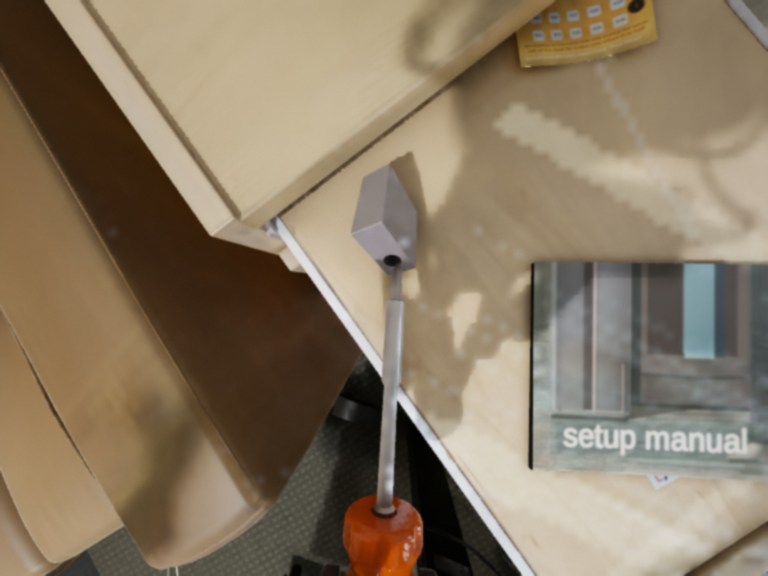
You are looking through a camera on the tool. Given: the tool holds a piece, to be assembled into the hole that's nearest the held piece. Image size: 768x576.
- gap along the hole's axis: 1.5 mm
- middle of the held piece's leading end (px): (397, 263)
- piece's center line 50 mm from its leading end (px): (392, 360)
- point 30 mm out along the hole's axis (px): (388, 310)
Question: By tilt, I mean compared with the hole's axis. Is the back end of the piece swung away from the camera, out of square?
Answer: Yes
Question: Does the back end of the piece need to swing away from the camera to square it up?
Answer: No
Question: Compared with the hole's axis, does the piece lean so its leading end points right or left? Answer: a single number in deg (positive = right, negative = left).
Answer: -1
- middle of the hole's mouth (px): (392, 260)
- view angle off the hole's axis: 51°
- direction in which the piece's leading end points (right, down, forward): [0.07, -0.94, 0.34]
